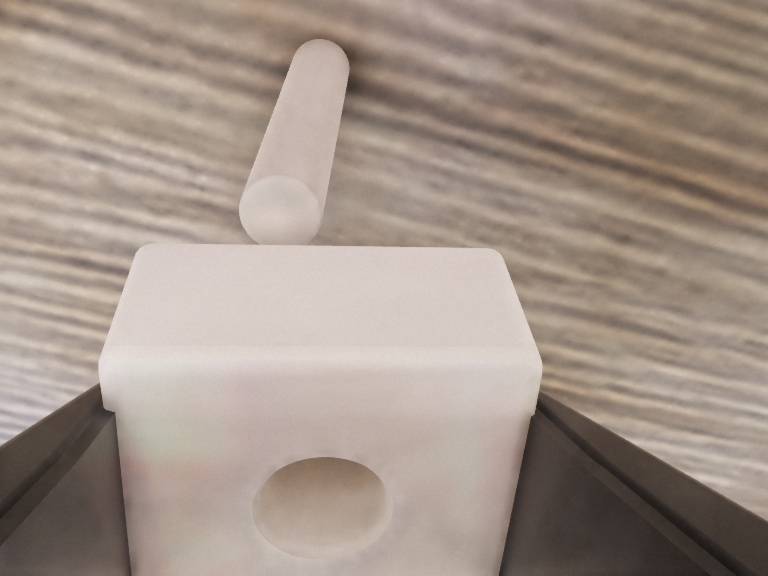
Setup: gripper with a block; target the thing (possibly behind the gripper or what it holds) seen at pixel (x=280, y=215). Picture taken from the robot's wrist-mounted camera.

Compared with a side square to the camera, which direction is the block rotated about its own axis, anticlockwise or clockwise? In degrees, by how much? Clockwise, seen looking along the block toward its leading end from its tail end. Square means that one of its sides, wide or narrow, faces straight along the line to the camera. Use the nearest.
2° clockwise
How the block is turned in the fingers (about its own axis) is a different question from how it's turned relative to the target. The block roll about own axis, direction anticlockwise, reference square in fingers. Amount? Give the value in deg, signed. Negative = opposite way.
1
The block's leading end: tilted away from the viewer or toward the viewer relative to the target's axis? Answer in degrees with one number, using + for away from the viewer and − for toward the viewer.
2
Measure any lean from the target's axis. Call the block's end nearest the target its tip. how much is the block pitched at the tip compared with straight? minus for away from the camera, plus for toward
-2°
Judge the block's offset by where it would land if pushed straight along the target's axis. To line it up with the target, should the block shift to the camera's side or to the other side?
the camera's side
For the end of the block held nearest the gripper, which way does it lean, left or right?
right
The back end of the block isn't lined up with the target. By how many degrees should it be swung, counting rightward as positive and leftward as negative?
-5°
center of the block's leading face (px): (319, 386)
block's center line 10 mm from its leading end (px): (321, 462)
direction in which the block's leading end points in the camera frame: [-0.07, -0.52, 0.85]
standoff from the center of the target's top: 19 mm
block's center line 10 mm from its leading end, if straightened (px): (308, 463)
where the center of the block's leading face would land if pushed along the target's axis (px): (335, 274)
